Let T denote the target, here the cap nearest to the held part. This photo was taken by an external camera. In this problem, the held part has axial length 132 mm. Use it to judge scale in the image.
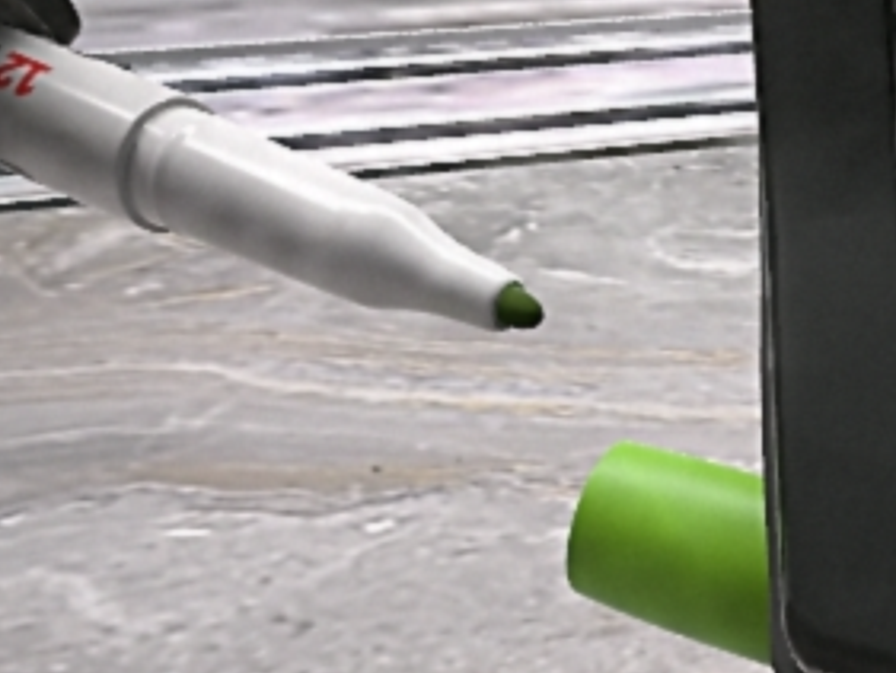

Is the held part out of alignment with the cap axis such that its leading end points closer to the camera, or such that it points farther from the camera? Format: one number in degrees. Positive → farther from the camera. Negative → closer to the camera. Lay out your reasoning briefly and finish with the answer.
Leading end at [541, 319]
30 mm back along its center line: [199, 176]
If it were straight, that would be at [142, 194]
The difference has a component of 42.9 px farther from the camera
At about 9.08 px/mm, that's 42.9 / 9.08 = 4.7 mm
Its tail end leans asin(4.7 / 30) = 9° that way, so its leading end points closer to the camera
=> -9

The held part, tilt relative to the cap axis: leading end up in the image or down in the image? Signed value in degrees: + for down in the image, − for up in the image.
5

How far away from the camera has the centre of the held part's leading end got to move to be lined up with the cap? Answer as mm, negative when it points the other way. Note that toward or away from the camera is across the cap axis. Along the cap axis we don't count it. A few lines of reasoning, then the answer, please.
Leading end at [541, 319], cap at [603, 517]
Gap along the axis ≈ 6.6 mm
Pushed straight in, it lands at [633, 347]
Its miss has a component of 22.4 px closer to the camera
Scale that way ≈ 5.35 px/mm
Offset = 22.4 / 5.35 = 4.2 mm
=> 4.2

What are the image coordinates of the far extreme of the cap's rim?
[627, 521]

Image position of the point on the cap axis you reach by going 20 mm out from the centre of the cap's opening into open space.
[339, 431]

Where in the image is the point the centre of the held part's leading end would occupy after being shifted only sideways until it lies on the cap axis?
[514, 488]
